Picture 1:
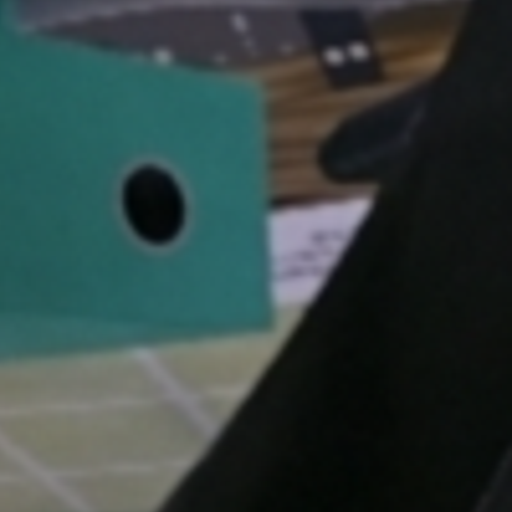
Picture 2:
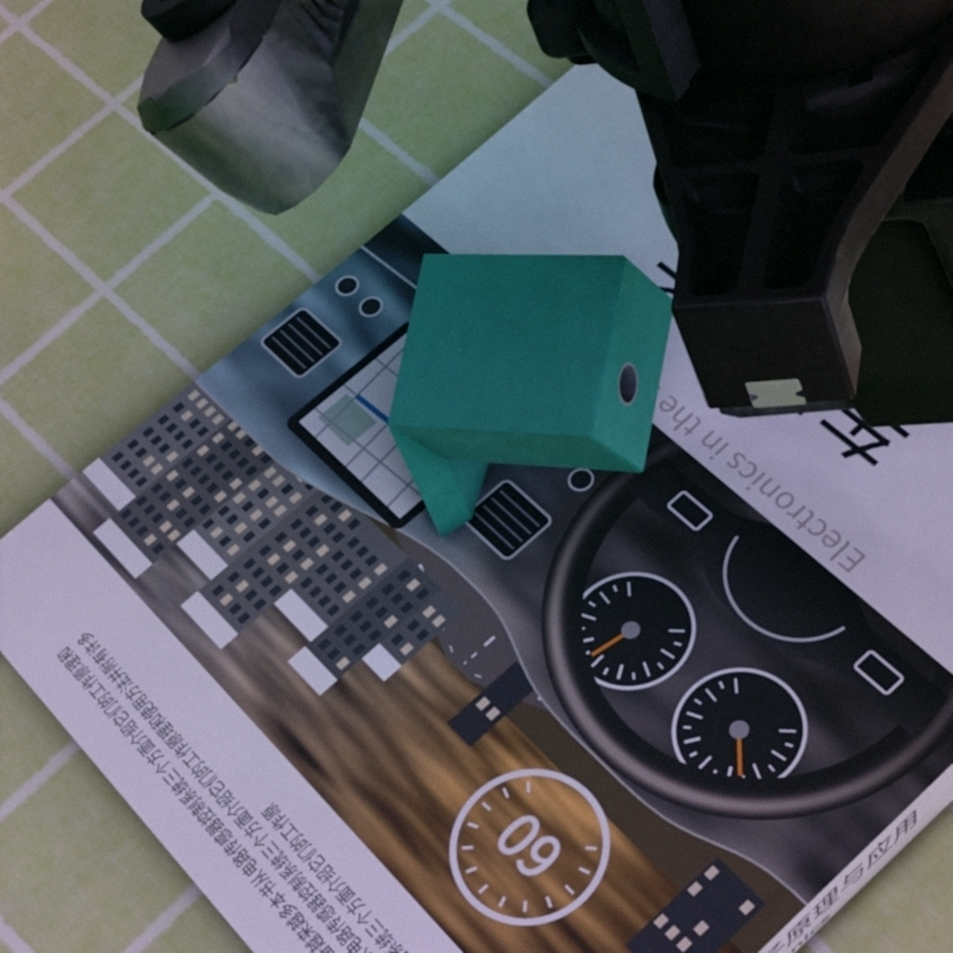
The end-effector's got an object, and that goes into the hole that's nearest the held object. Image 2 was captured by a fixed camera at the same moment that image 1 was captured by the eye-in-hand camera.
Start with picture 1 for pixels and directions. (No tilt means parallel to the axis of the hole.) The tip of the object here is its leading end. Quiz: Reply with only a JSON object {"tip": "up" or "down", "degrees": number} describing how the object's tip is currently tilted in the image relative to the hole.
{"tip": "down", "degrees": 7}
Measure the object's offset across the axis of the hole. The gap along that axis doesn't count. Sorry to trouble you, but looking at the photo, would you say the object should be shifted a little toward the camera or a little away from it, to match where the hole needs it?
toward
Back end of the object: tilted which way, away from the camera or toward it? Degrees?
Toward the camera, 7°
